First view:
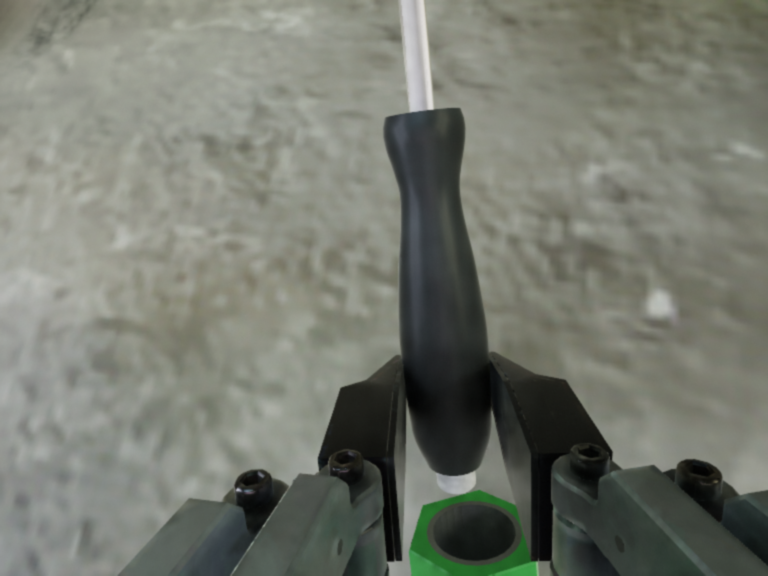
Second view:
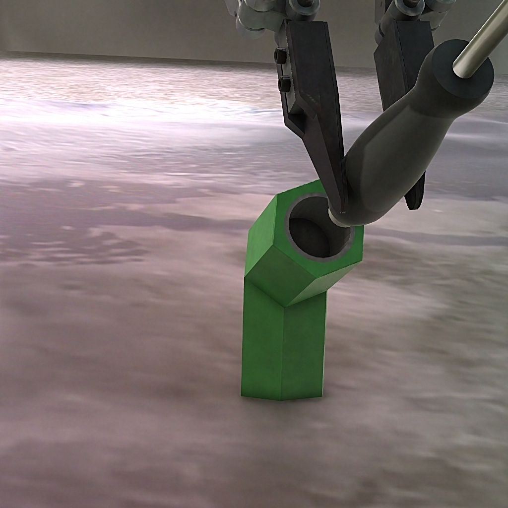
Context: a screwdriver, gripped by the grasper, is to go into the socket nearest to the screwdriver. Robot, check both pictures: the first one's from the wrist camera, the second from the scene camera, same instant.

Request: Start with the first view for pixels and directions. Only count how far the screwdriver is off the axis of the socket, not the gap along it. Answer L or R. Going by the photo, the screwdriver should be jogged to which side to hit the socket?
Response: R

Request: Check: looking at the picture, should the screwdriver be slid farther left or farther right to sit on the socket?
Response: Farther right

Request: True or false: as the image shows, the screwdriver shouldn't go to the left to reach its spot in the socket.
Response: True

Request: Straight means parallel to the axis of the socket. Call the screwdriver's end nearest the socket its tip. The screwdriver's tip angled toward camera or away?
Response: away
